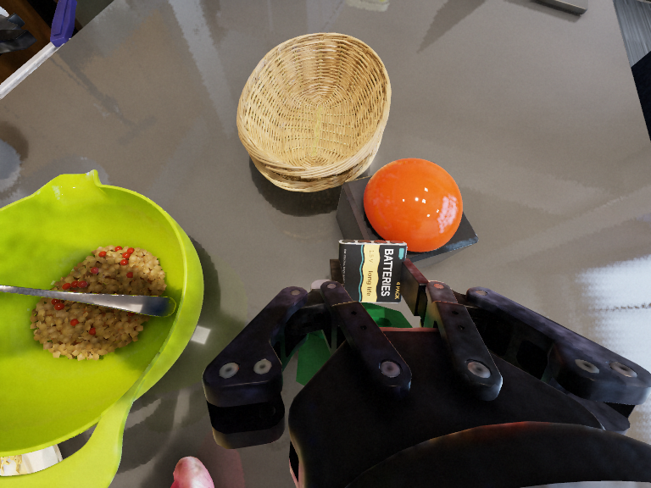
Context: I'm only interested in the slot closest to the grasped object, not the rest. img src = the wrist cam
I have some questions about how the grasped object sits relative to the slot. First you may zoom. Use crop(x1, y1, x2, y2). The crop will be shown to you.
crop(300, 210, 430, 340)
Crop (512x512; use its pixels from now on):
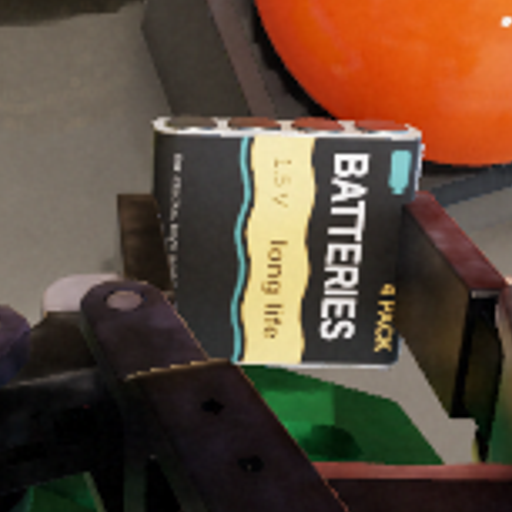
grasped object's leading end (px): (270, 355)
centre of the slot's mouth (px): (228, 430)
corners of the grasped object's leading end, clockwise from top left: (144, 339), (385, 343), (404, 372), (147, 367)
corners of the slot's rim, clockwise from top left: (98, 402), (347, 426), (368, 460), (98, 434)
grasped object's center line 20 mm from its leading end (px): (277, 250)
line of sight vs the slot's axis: 66 deg
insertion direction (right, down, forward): [-0.11, 0.99, 0.13]
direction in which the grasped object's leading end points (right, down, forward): [-0.02, 0.97, 0.23]
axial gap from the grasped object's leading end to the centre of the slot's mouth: 14.0 mm
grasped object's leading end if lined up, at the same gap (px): (238, 356)
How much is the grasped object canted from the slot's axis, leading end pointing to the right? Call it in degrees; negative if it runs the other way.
4
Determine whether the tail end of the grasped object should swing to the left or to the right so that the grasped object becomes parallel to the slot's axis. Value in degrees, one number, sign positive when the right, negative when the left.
4
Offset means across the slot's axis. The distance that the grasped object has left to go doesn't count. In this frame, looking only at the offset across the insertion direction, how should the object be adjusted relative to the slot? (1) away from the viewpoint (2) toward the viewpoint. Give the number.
2
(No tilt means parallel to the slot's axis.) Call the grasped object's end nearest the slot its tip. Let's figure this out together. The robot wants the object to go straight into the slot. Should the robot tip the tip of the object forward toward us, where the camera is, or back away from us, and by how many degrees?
Forward toward us, 7 degrees.
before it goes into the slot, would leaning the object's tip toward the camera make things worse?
no
